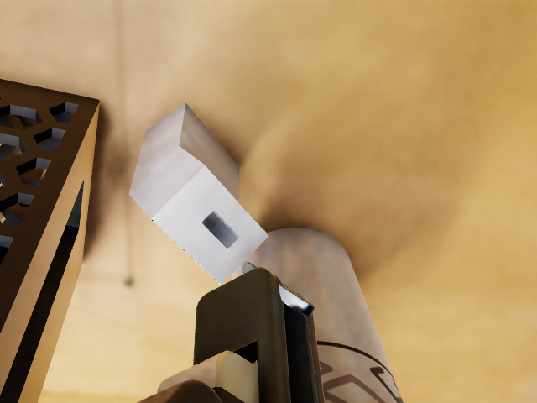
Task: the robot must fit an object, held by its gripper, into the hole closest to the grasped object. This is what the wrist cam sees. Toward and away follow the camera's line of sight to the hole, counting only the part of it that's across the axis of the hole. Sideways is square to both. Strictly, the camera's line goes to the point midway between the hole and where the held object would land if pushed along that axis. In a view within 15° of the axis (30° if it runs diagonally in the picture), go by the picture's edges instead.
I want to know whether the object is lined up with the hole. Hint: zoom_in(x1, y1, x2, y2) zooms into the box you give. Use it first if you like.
zoom_in(150, 180, 320, 350)
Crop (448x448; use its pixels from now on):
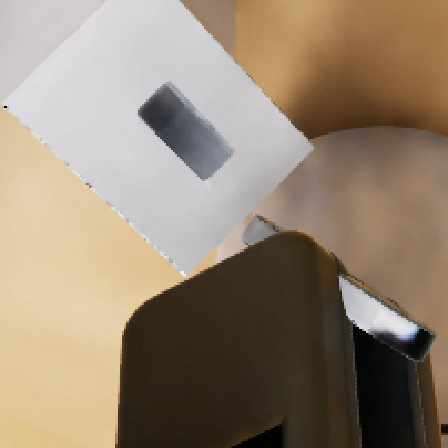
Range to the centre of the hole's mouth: 18.3 cm
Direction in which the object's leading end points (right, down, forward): [-0.55, -0.29, 0.79]
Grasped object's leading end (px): (266, 235)
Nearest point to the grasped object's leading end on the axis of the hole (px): (291, 227)

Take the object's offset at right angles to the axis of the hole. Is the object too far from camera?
No

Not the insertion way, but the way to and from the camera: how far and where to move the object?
2 mm farther from the camera
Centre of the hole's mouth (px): (186, 131)
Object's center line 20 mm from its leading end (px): (384, 319)
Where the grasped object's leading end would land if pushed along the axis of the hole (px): (163, 138)
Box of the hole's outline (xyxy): [134, 78, 237, 183]
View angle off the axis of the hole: 32.6°

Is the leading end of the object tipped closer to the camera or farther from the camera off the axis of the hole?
Closer

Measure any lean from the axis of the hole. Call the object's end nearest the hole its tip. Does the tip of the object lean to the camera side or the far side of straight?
It leans to the camera side, by 2.7°.

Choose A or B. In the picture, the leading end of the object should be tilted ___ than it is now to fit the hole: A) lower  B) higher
B

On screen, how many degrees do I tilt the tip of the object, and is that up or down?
5.1°, up

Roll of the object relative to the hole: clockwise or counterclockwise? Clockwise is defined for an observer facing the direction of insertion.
Counterclockwise
